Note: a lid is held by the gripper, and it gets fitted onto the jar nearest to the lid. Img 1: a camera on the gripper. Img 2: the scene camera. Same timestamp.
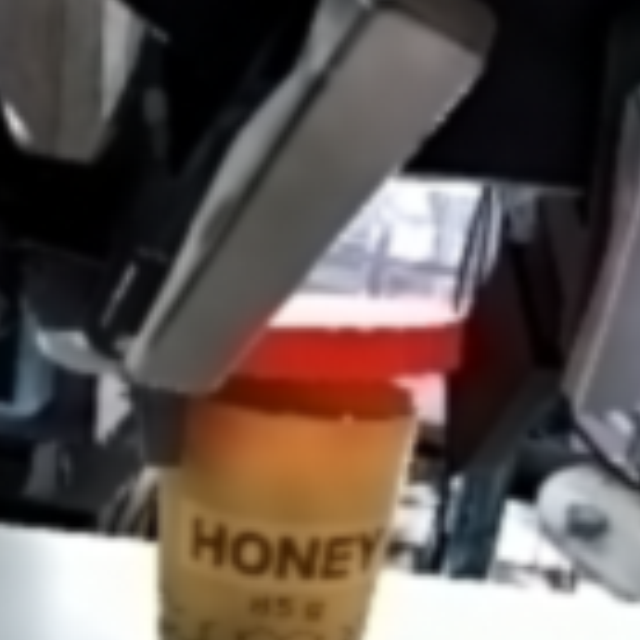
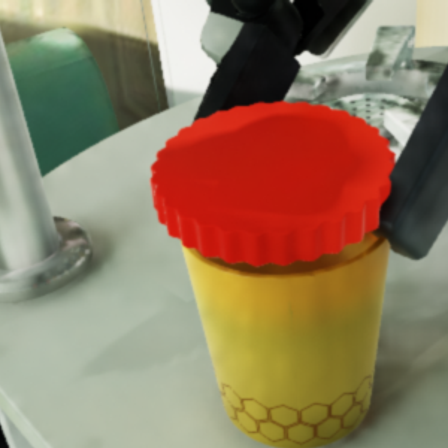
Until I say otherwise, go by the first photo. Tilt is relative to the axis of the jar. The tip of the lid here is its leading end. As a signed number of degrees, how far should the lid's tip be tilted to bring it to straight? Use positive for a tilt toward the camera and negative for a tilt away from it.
-3.1°

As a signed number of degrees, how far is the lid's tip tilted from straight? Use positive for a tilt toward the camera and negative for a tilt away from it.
+3.1°

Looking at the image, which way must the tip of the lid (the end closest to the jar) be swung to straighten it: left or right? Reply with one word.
left

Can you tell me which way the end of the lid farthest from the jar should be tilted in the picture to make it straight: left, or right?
Right

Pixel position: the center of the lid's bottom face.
(312, 354)

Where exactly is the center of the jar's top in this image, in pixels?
(289, 380)

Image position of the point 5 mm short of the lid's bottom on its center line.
(312, 324)

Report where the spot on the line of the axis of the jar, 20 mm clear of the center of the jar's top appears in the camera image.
(302, 262)

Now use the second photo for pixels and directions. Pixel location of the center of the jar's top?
(283, 215)

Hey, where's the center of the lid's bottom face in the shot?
(271, 189)

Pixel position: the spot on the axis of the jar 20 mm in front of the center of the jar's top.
(276, 128)

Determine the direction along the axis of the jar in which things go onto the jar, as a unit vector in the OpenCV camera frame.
[0.14, 0.84, 0.52]

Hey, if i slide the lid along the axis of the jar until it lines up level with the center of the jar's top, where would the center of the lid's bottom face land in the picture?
(272, 209)

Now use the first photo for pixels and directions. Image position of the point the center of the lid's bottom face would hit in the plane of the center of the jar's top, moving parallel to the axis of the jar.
(309, 383)

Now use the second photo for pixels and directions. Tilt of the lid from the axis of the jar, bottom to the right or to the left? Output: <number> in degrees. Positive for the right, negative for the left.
-1.2
